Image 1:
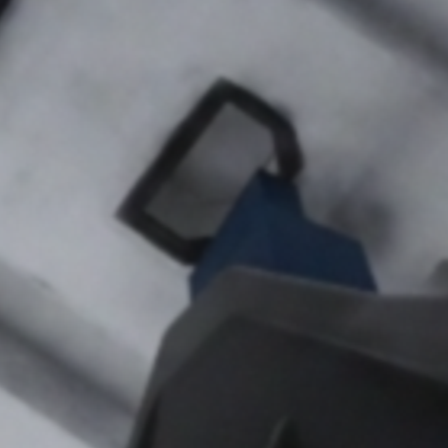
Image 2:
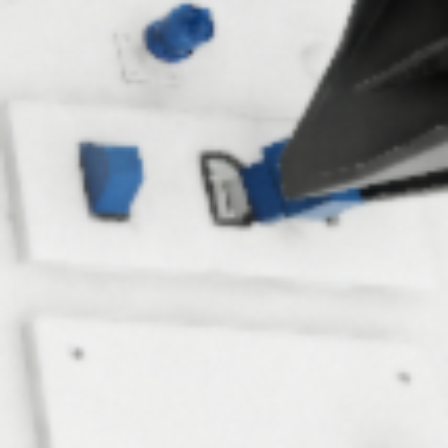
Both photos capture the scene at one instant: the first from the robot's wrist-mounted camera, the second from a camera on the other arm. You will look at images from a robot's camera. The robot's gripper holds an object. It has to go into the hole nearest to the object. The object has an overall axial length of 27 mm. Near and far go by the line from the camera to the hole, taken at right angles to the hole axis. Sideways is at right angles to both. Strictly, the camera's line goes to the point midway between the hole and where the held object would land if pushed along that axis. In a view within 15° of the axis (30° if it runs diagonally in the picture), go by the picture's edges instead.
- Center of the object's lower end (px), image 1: (251, 236)
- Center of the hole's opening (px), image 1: (217, 181)
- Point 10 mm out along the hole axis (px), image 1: (203, 223)
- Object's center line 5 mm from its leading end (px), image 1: (256, 261)
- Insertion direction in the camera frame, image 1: [0.15, -0.30, 0.94]
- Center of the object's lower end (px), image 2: (258, 197)
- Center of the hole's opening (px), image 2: (229, 189)
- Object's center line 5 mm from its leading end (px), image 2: (272, 192)
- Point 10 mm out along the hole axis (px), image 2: (250, 179)
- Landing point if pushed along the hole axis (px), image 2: (254, 199)
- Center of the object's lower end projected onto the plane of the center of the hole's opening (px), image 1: (253, 229)
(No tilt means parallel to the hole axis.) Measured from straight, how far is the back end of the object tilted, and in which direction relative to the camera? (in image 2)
13°, away from the camera
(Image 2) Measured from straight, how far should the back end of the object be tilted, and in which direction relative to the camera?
13°, toward the camera
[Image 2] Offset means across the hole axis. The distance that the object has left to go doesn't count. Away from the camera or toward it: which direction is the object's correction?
Toward the camera.
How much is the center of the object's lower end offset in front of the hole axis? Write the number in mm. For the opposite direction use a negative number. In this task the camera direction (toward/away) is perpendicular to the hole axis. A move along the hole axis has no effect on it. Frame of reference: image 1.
-4.7
